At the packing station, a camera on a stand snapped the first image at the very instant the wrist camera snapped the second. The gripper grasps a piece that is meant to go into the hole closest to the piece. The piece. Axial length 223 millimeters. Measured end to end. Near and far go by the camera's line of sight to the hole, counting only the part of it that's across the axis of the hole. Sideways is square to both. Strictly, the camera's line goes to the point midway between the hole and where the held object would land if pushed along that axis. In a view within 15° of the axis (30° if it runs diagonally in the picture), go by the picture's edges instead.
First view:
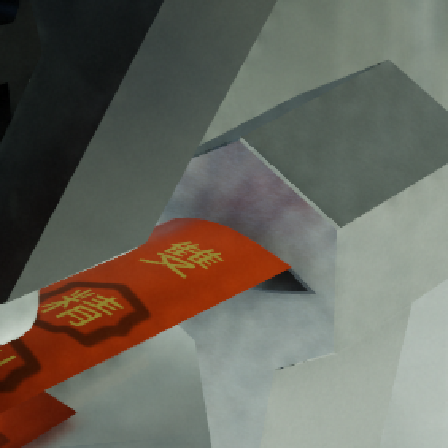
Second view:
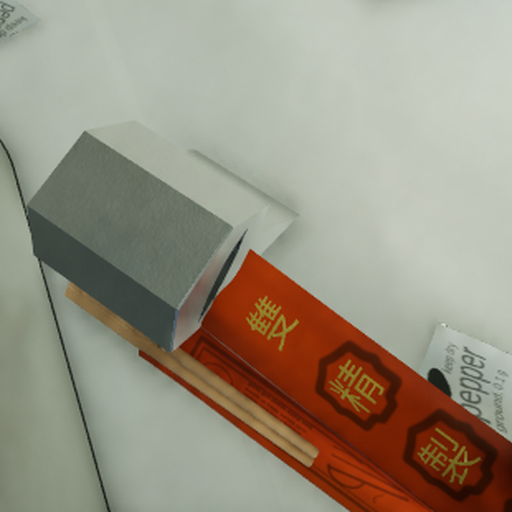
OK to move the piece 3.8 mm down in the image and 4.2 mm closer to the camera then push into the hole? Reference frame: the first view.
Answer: No. That move goes the wrong way. Swing the piece's back end 3° down in the image, pivoting on its leading end. Move the piece 3.8 mm down in the image and 4.2 mm farther from the camera. Then push it straight in.
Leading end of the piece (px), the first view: (232, 240)
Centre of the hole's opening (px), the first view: (237, 263)
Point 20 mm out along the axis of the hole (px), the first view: (170, 302)
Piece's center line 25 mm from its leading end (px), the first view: (140, 285)
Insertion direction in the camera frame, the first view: [0.62, -0.34, 0.71]
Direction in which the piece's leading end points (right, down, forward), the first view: [0.66, -0.30, 0.69]
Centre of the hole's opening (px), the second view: (221, 276)
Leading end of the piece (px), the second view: (222, 287)
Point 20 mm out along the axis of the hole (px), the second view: (282, 316)
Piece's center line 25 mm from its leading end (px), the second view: (298, 345)
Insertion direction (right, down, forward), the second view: [-0.84, -0.49, 0.22]
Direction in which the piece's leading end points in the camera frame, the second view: [-0.81, -0.54, 0.23]
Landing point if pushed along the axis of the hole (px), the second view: (213, 281)
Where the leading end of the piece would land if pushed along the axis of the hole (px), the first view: (242, 235)
